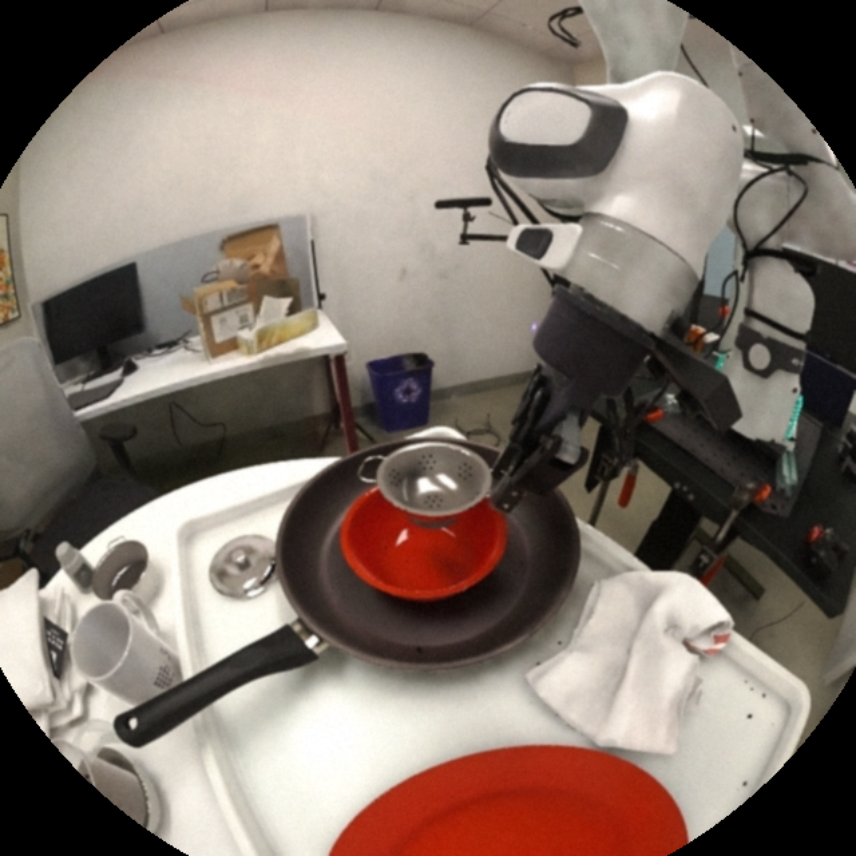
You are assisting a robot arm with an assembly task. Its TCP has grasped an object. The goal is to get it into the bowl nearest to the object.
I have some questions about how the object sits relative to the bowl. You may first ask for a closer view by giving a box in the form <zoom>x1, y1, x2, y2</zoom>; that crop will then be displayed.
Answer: <zoom>230, 410, 580, 760</zoom>
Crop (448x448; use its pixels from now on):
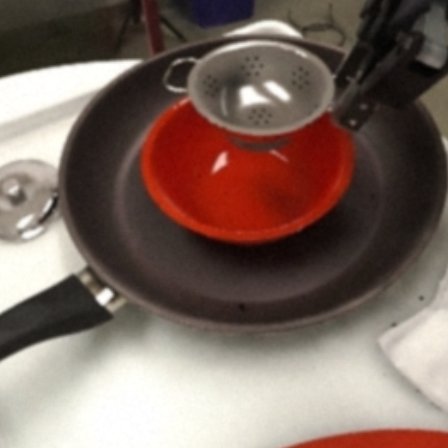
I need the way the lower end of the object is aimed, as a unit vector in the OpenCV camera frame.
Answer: [0.00, 0.85, 0.52]
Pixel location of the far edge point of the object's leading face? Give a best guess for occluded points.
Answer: [258, 97]
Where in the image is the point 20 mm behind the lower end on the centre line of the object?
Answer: [260, 103]
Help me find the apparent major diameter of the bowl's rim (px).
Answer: 202
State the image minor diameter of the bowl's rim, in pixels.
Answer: 150
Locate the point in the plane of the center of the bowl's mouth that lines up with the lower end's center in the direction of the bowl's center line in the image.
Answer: [260, 141]
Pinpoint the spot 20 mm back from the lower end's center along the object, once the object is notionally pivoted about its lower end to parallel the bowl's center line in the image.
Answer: [259, 103]
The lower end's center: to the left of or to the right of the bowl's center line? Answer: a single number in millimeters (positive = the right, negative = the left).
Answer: +10.1
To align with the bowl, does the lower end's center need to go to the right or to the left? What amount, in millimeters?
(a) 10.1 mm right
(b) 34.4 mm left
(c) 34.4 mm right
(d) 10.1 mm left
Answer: d
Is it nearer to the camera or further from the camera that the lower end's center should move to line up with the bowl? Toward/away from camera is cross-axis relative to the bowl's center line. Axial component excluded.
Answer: nearer
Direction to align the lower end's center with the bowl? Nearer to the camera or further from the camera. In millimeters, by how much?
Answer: 5.6 mm nearer
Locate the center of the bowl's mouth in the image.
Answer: [247, 147]
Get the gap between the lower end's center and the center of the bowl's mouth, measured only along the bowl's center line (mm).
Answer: 19.7
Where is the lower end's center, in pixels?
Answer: [260, 123]
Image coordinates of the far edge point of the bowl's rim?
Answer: [245, 83]
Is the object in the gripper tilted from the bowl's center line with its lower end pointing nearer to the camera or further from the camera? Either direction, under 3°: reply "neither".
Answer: neither
